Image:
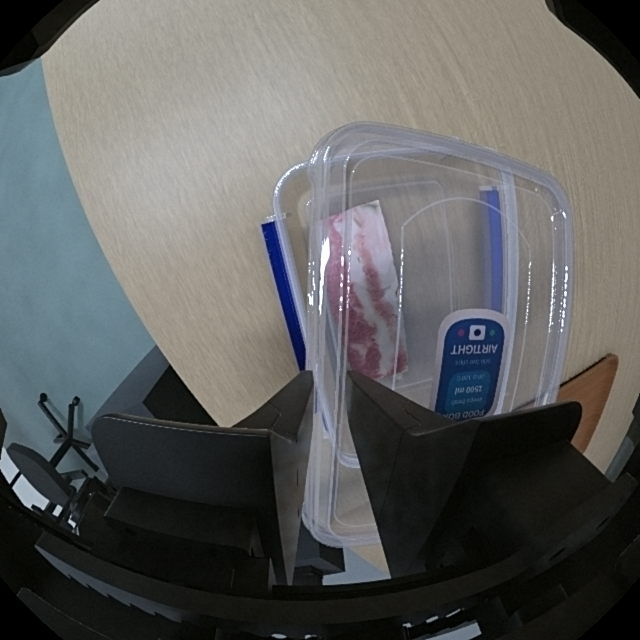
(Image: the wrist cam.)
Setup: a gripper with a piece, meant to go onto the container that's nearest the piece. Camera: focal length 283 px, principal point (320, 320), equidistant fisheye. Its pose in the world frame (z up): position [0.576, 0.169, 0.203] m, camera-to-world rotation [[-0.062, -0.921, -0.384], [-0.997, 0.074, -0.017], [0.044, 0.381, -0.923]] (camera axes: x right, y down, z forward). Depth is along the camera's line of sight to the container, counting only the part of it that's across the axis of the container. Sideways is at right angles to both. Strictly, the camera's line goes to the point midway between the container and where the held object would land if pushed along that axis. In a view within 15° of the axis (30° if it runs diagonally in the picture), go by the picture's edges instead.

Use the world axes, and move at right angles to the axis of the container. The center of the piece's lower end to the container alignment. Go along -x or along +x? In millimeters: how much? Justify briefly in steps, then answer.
Move right ≈ -2.4 mm, along [0.66, -0.75, 0.00]
Move to the far side ≈ -1.3 mm, along [-0.75, -0.66, 0.00]
x: -2.4 × 0.66 + -1.3 × -0.75 = -0.6 mm
Answer: -x, 0.6 mm
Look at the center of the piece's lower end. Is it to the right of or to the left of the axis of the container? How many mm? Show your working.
Leading end at (454, 364), container at (426, 338)
Gap along the axis ≈ 30.4 mm
Pushed straight on, it lands at (430, 337)
Its miss has a component of 4.3 px right
Scale that way ≈ 1.77 px/mm
Offset = 4.3 / 1.77 = 2.4 mm
Answer: right, 2.4 mm
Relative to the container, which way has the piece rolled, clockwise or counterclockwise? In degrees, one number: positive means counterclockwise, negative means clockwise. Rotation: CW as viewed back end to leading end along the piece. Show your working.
Across its leading end, its midline runs from (417, 522) to (458, 149)
Matched to the container, that would run from (454, 511) to (410, 143)
So it's rolled about 14° clockwise
Answer: -14
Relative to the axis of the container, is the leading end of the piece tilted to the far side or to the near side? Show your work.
Leading end at (454, 364)
10 mm back along its center line: (465, 371)
If it were straight, that would be at (463, 376)
The difference has a component of 2.4 px to the near side
At about 1.52 px/mm, that's 2.4 / 1.52 = 1.6 mm
Its back end leans asin(1.6 / 10) = 9° that way, so its leading end points to the far side
Answer: far side
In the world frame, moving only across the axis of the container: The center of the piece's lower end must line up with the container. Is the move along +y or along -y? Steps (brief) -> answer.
Move right ≈ -2.4 mm, along [0.66, -0.75, 0.00]
Move to the far side ≈ -1.3 mm, along [-0.75, -0.66, 0.00]
y: -2.4 × -0.75 + -1.3 × -0.66 = 2.7 mm
Answer: +y
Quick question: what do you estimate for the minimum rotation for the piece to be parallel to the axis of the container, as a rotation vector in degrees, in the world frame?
[-2, -14, 0]
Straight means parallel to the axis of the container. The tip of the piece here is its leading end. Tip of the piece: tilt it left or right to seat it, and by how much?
Right by 11°
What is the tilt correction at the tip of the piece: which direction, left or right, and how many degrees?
Right, 11°
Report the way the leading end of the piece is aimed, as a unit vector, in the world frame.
[-0.25, 0.04, -0.97]
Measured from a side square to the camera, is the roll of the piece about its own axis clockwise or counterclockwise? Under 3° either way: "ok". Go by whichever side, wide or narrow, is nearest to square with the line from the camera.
counterclockwise
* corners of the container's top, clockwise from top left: (264, 170), (510, 147), (497, 428), (340, 472)
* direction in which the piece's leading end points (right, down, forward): [-0.07, -0.14, 0.99]
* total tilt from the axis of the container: 15°
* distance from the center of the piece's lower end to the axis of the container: 2.7 mm
